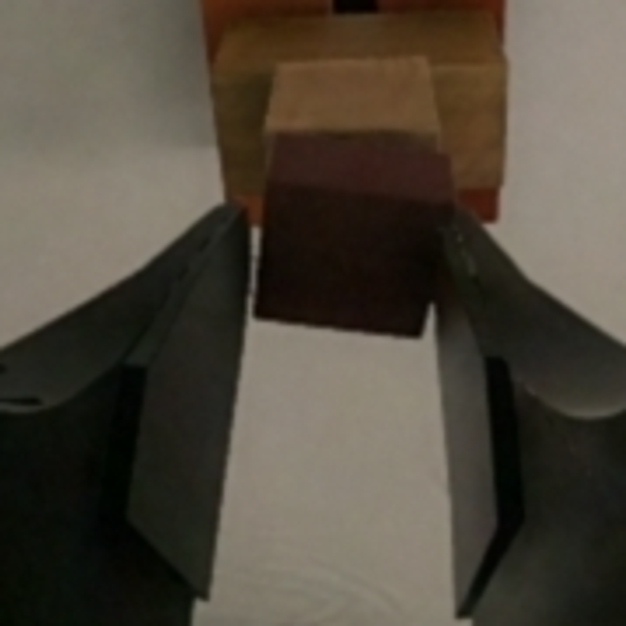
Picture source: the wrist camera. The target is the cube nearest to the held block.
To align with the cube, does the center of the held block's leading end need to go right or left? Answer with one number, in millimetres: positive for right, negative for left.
0.6
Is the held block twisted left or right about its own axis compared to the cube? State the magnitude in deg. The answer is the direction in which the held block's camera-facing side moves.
11° right
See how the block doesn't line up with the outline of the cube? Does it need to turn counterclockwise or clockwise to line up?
counterclockwise
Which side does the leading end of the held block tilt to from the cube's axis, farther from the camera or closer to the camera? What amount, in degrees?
3° closer
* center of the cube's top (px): (354, 204)
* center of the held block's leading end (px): (351, 212)
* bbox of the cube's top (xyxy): [262, 126, 440, 274]
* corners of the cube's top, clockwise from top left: (262, 132), (440, 126), (439, 270), (277, 274)
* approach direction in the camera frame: [0.03, -0.48, 0.88]
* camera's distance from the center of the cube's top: 15.8 cm
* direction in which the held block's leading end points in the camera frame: [0.04, -0.52, 0.85]
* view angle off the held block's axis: 36°
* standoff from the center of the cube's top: 2.4 mm
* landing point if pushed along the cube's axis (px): (351, 204)
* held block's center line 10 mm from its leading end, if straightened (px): (350, 246)
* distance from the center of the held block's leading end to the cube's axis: 0.6 mm
